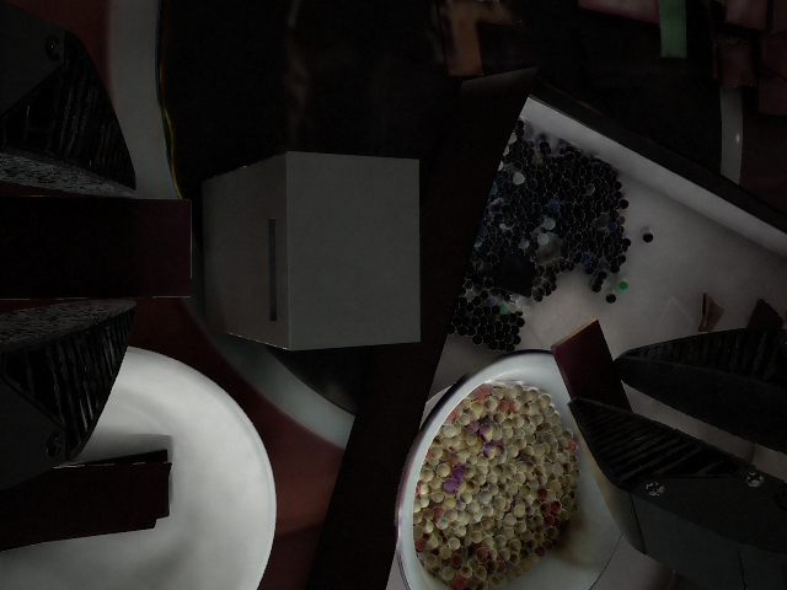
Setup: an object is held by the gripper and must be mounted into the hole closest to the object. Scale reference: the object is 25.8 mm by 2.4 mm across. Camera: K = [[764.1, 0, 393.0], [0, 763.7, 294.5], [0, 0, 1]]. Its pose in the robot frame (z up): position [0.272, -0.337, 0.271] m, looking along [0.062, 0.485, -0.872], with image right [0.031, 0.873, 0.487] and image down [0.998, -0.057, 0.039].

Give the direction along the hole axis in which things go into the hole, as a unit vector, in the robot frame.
[0.03, 1.00, 0.00]
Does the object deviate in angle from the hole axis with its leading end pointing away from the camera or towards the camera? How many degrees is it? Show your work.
If it were straight, the object would be seen about 76° from end-on
It's seen about 83° from end-on
Its back end leans 83 - 76 = 7° away from the camera, so its leading end points towards the camera
Answer: towards, 7°
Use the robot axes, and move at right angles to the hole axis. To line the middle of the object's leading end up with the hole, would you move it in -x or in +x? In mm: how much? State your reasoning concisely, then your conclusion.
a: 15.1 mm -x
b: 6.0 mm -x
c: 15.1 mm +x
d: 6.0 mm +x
Move down in the image ≈ 6.0 mm, along [1.00, -0.03, 0.00]
Move away from the camera ≈ -2.9 mm, along [0.00, 0.00, -1.00]
x: 6.0 × 1.0 + -2.9 × 0.0 = 6.0 mm
Answer: d
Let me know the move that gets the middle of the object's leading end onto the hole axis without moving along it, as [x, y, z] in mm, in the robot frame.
[6.0, -0.2, 2.9]
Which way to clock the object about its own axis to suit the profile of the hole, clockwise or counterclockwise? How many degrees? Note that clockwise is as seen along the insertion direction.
counterclockwise, 3°
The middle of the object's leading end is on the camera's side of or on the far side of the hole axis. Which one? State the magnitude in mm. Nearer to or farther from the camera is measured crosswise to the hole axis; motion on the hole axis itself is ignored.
far side, 2.9 mm
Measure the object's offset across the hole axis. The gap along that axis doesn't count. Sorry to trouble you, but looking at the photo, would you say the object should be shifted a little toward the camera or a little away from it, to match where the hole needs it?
toward
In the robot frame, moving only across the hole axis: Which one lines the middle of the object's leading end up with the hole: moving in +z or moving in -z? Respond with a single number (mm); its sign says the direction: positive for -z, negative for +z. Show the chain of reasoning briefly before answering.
Move down in the image ≈ 6.0 mm, along [1.00, -0.03, 0.00]
Move away from the camera ≈ -2.9 mm, along [0.00, 0.00, -1.00]
z: 6.0 × 0.0 + -2.9 × -1.0 = 2.9 mm
Answer: -2.9
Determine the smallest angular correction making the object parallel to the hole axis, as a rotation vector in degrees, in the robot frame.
[-8, 0, 1]
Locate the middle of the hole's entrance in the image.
(272, 269)
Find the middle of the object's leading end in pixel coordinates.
(191, 248)
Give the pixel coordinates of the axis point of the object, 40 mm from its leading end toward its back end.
(24, 247)
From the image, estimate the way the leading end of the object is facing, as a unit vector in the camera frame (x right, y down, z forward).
[0.93, -0.01, 0.37]
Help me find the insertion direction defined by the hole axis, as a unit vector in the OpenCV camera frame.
[0.87, -0.03, 0.49]
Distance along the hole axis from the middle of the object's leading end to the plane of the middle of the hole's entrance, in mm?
21.5 mm
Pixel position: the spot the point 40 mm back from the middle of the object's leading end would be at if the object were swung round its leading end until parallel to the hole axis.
(24, 248)
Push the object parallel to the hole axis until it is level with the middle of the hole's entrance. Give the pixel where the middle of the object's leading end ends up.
(268, 248)
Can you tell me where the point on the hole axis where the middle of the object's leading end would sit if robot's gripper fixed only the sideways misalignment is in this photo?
(194, 271)
